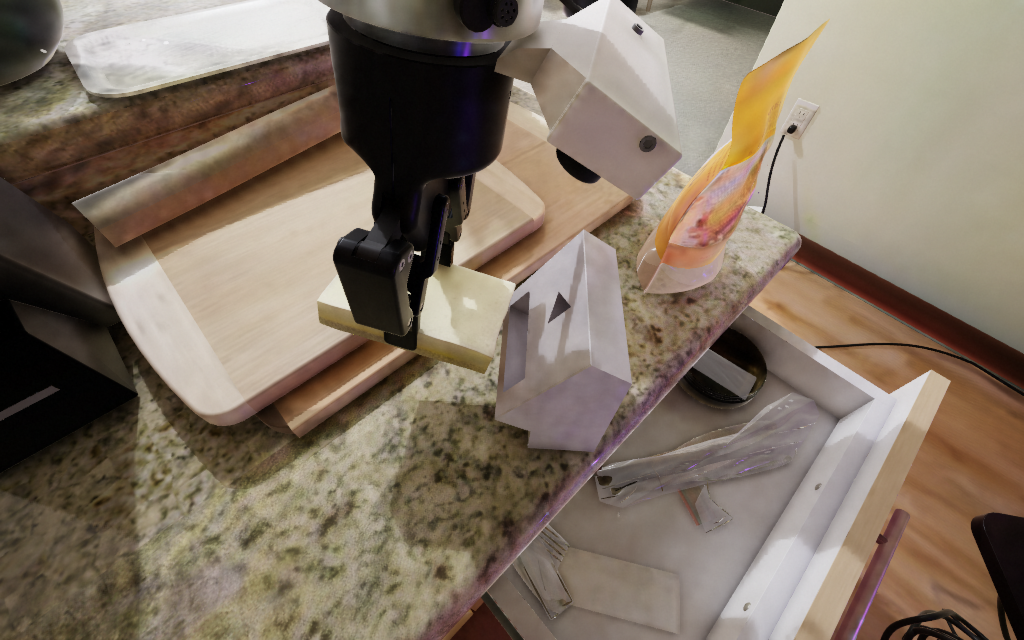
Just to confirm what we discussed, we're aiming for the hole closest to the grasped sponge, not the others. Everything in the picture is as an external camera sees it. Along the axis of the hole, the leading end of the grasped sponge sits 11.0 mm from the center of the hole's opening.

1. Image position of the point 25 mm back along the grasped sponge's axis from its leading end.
x=468, y=316
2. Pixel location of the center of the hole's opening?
x=517, y=338
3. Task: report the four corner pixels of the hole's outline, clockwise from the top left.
x=509, y=306, x=530, y=289, x=525, y=378, x=502, y=392
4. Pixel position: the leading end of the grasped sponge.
x=502, y=327
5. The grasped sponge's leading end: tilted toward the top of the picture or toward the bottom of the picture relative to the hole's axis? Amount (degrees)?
6.5° up
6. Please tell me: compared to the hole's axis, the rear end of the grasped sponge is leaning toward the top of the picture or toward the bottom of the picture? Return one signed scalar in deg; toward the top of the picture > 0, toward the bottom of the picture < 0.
-6.5
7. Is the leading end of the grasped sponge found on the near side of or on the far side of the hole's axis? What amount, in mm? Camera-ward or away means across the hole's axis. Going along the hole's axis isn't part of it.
5.2 mm to the far side
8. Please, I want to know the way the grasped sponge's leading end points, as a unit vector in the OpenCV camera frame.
[0.95, 0.30, 0.02]
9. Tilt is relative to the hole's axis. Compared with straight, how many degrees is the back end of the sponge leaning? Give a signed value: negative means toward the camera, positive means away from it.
+24.3°
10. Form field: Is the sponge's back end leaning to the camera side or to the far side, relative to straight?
The back end leans 24.3° to the far side.
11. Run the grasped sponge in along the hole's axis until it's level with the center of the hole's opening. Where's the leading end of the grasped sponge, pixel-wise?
x=515, y=333
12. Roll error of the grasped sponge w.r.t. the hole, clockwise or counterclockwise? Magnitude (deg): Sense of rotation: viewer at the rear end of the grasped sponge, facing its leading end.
3.0° counterclockwise
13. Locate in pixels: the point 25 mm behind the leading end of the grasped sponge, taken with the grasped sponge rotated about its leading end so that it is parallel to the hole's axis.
x=471, y=313
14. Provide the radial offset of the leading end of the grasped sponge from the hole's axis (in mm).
6.1
